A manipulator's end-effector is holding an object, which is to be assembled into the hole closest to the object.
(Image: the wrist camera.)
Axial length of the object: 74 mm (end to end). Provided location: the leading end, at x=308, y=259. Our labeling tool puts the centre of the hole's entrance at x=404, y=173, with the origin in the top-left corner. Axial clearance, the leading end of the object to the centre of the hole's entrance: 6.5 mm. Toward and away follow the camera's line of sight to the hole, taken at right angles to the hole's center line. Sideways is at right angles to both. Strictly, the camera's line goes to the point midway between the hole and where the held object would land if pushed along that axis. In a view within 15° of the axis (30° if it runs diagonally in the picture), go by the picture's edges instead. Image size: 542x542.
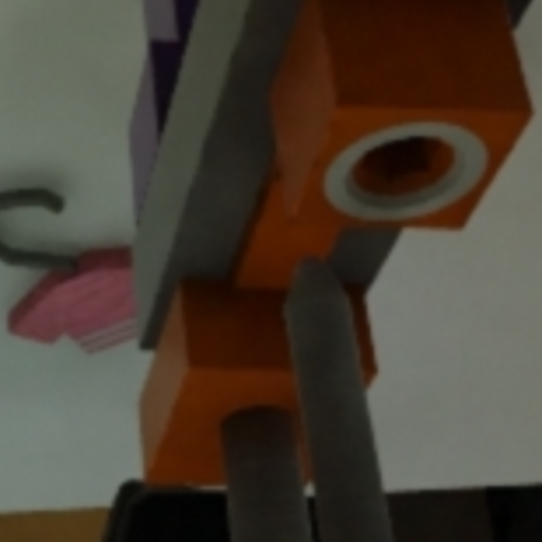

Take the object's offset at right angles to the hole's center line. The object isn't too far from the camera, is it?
Yes, it is.
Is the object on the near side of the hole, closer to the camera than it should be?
No
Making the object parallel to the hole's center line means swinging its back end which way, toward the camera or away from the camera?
Toward
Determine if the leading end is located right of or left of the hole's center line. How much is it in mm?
Left, 10.0 mm
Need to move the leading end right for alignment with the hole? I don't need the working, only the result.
Yes
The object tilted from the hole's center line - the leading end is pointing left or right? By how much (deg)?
Left, 0.8°
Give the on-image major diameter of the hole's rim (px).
112 px
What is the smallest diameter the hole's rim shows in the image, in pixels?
62 px
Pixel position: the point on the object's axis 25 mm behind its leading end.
x=349, y=500
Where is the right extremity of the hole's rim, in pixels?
x=460, y=162
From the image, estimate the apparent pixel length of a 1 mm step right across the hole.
11.1
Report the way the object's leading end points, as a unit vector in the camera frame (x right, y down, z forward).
[-0.03, -0.90, 0.44]
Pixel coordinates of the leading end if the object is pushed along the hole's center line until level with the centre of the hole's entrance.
x=300, y=204
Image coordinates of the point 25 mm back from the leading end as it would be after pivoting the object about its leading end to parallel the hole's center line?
x=344, y=494
